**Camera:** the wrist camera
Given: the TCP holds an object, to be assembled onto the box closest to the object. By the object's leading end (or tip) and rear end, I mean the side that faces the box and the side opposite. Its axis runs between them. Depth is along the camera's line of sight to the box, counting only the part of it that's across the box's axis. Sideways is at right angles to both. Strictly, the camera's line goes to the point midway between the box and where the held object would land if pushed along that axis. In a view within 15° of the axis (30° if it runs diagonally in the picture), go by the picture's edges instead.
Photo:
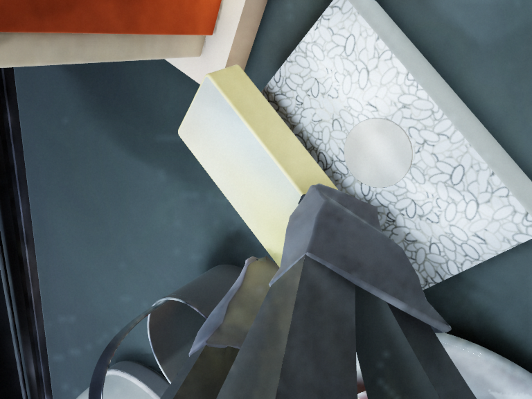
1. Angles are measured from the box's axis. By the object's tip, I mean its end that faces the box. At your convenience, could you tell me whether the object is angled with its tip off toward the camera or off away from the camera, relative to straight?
Toward

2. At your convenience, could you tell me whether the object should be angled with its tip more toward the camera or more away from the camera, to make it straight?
Away

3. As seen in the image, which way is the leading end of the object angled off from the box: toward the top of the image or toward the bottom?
top

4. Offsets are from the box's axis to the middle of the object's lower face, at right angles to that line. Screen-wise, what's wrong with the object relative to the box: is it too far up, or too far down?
It's too far down on the screen.

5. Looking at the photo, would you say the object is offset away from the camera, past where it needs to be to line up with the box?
Yes
